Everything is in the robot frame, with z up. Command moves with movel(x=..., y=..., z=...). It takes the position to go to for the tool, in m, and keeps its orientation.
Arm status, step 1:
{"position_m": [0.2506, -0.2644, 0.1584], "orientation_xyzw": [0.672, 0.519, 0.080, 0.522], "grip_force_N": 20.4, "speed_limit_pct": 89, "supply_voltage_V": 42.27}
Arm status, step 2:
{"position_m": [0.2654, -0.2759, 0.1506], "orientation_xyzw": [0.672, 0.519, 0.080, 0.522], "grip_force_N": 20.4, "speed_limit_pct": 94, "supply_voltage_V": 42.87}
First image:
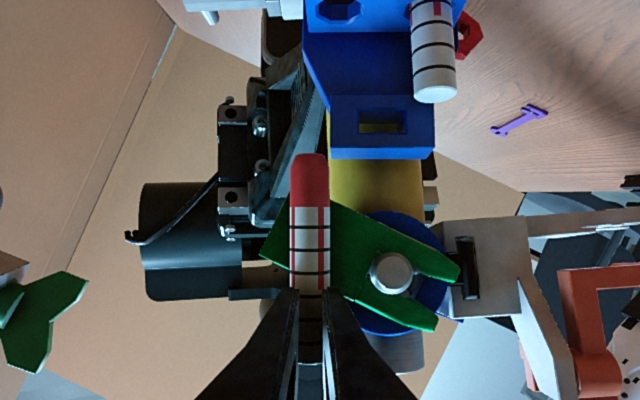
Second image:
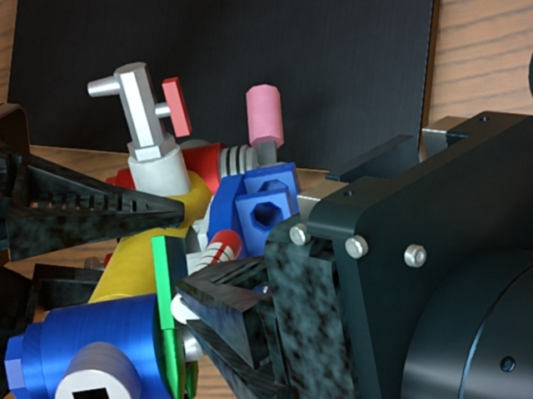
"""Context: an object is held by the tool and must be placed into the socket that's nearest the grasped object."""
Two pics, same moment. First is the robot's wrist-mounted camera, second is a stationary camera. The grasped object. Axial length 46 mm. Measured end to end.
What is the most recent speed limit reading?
94%

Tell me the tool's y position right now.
-0.2759

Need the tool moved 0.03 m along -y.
movel(x=0.2654, y=-0.3059, z=0.1506)
